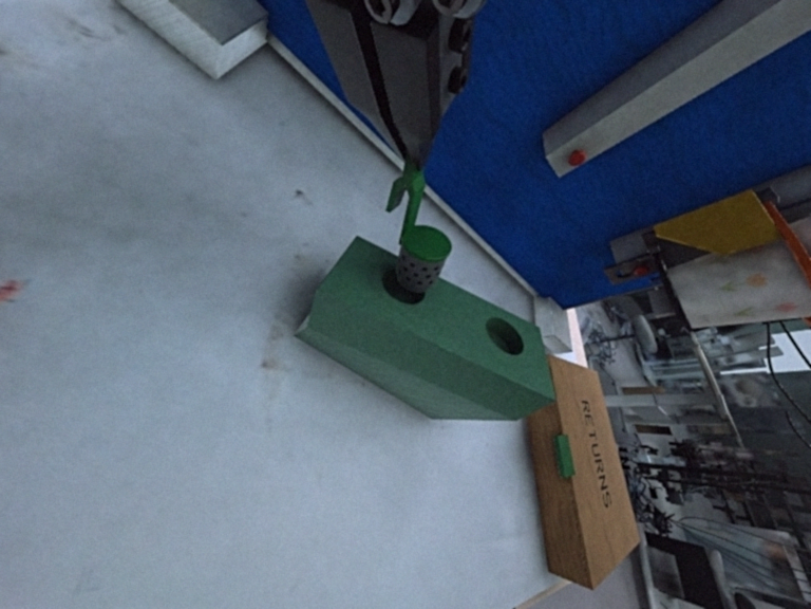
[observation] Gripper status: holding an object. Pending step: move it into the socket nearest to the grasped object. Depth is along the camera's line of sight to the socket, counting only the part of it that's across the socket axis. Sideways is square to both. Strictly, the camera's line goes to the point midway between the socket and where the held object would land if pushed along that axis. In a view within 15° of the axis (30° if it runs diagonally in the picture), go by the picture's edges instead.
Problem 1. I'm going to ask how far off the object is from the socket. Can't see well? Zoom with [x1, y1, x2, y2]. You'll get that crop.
[280, 90, 560, 370]
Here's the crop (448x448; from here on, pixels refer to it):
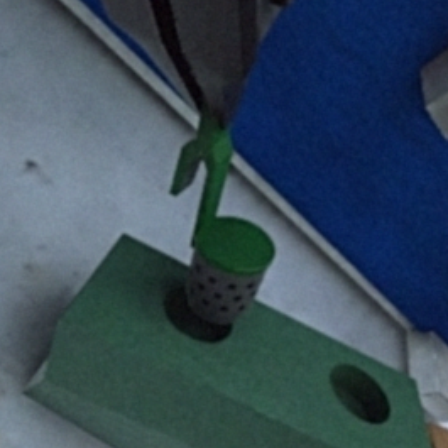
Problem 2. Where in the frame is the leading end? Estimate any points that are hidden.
(216, 302)
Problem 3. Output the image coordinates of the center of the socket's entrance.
(198, 313)
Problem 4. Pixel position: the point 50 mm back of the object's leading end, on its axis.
(258, 173)
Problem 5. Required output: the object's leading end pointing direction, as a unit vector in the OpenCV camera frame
[-0.19, 0.60, 0.78]
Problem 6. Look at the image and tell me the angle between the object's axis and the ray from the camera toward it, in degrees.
45°
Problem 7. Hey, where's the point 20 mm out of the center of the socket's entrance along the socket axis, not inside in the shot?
(223, 270)
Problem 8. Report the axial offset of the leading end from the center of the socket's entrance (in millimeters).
3 mm
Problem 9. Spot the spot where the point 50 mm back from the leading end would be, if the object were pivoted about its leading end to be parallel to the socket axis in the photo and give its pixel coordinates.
(292, 175)
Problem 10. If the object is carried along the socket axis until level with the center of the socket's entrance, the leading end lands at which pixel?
(212, 307)
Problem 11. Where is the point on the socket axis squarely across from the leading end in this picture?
(201, 308)
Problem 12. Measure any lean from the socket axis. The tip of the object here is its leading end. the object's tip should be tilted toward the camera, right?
yes
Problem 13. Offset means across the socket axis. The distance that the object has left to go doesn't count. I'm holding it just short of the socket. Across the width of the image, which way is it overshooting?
To the right.
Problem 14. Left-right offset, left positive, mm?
-3 mm
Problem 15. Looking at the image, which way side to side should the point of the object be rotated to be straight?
Left
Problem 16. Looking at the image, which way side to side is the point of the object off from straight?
Right
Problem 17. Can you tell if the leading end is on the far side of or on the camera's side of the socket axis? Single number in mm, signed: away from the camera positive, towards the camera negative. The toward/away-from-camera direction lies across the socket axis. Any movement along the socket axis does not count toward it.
+7
